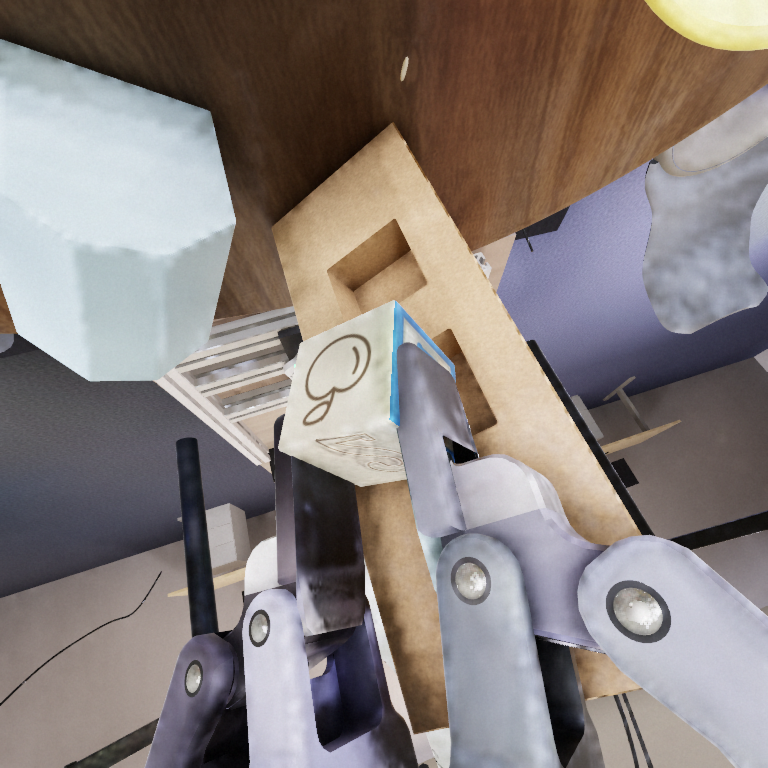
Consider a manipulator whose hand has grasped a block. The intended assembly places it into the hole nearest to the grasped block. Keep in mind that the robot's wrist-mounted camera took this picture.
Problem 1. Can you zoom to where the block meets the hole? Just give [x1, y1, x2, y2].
[280, 270, 680, 670]
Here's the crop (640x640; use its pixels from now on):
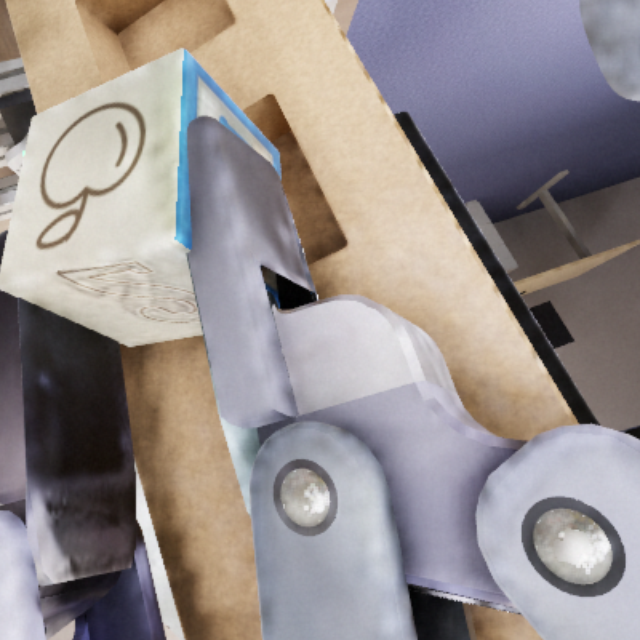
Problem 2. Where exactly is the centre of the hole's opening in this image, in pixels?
[230, 206]
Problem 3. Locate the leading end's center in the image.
[205, 249]
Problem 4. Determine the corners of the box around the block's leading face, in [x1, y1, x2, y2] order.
[128, 151, 292, 348]
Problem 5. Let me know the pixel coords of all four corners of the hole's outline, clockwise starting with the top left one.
[135, 175], [272, 91], [349, 245], [187, 324]
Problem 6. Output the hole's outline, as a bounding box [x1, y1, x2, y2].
[135, 91, 349, 324]
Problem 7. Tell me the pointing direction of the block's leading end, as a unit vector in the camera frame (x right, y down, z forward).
[0.57, 0.46, 0.68]
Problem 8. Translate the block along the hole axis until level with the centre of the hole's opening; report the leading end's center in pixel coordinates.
[219, 254]
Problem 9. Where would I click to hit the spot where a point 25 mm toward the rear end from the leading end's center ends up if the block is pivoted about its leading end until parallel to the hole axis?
[122, 221]
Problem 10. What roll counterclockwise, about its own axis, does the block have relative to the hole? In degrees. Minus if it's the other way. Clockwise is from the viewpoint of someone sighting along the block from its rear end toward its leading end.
-15
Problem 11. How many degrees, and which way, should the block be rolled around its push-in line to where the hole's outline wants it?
15° counterclockwise.
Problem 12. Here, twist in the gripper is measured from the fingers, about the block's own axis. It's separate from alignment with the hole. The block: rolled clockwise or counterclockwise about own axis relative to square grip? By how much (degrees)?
Clockwise, 10 degrees
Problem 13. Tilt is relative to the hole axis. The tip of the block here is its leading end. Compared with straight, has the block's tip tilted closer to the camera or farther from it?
Closer to the camera.
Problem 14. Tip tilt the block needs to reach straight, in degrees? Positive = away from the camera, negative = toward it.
+12°
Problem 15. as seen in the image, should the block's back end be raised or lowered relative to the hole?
it should be lowered.
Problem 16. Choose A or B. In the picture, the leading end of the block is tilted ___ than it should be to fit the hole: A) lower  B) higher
A
